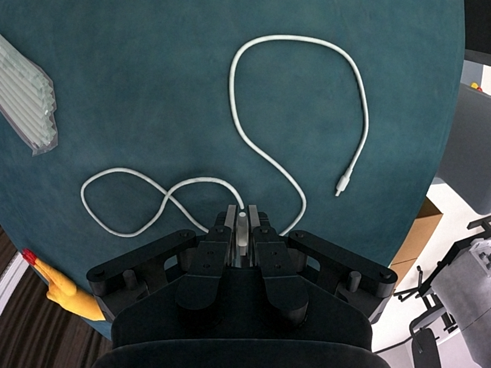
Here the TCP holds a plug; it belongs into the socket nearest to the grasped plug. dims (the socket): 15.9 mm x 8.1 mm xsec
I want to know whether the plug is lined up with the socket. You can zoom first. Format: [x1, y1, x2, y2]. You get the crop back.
[190, 180, 300, 290]
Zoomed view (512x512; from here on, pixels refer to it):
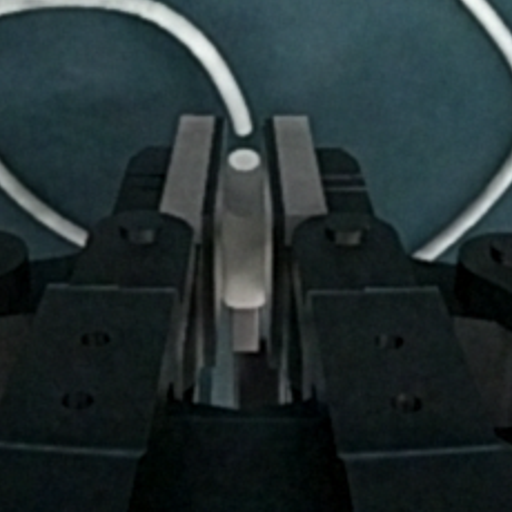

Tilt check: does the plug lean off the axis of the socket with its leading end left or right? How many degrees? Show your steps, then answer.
Leading end at (243, 320)
30 mm back along its center line: (244, 194)
If it were straight, that would be at (241, 182)
The difference has a component of 3.1 px right
At about 7.1 px/mm, that's 3.1 / 7.1 = 0.4 mm
Its tail end leans asin(0.4 / 30) = 1° that way, so its leading end points left
So: Left, 1°

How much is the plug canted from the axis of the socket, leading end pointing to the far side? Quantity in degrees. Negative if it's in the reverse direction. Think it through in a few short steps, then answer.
If it were straight, the plug would be seen about 41° from end-on
It's seen about 36° from end-on
Its tail end leans 41 - 36 = 5° to the near side, so its leading end points to the far side
So: 5

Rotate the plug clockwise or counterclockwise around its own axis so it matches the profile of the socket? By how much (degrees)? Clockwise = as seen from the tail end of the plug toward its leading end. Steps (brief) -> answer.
Across its leading end, its midline runs from (229, 320) to (257, 320)
Matched to the socket, that would run from (229, 320) to (257, 320)
So it's rolled about 0°
So: 0°

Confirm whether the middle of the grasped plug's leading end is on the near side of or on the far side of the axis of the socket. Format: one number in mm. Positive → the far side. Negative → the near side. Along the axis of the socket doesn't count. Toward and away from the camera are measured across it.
0.1
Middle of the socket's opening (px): (259, 374)
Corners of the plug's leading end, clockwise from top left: (229, 291), (256, 291), (258, 350), (230, 351)
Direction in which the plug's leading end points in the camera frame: [-0.01, 0.80, 0.61]
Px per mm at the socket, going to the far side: 4.6
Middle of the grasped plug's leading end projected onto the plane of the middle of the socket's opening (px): (244, 374)
